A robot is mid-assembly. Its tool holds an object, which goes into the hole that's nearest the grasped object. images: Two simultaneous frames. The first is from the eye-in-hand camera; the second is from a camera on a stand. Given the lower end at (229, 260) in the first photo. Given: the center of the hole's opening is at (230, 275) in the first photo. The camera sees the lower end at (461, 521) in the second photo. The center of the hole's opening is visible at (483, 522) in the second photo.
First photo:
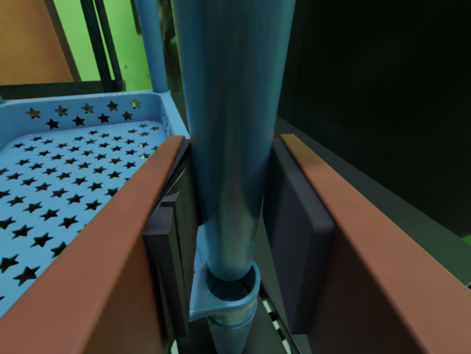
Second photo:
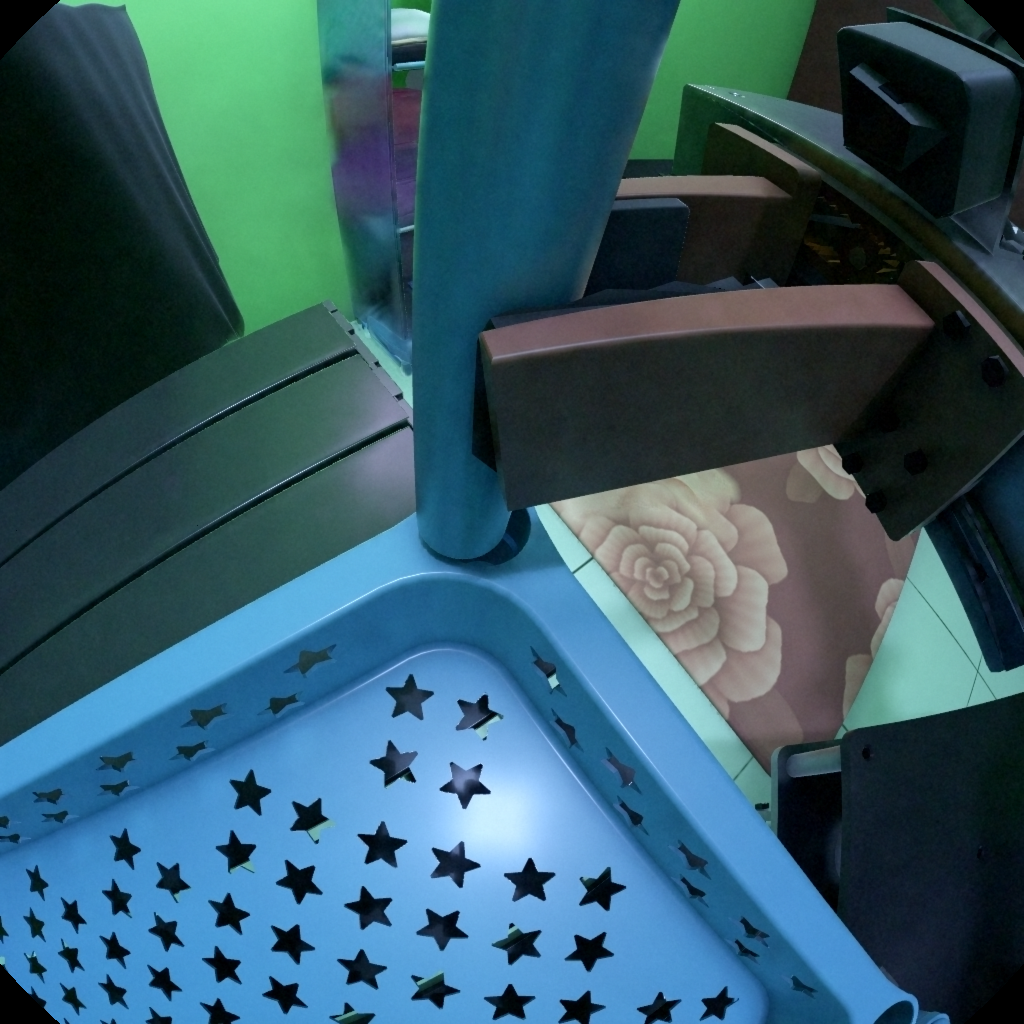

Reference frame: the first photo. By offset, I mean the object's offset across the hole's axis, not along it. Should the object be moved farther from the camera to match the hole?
No

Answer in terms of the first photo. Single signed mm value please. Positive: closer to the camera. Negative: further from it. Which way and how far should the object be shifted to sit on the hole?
4.7

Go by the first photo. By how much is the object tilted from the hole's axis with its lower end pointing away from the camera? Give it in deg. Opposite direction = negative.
4

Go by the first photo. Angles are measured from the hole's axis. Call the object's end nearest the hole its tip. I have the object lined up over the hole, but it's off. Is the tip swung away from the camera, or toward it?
Away from the camera.

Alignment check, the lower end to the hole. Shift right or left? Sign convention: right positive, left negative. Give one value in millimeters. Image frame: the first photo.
0.5
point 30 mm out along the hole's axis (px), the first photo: (231, 222)
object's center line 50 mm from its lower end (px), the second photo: (495, 297)
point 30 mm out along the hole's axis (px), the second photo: (490, 422)
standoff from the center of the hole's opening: 2.7 mm
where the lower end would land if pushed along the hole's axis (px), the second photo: (461, 528)
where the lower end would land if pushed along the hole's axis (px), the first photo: (229, 264)
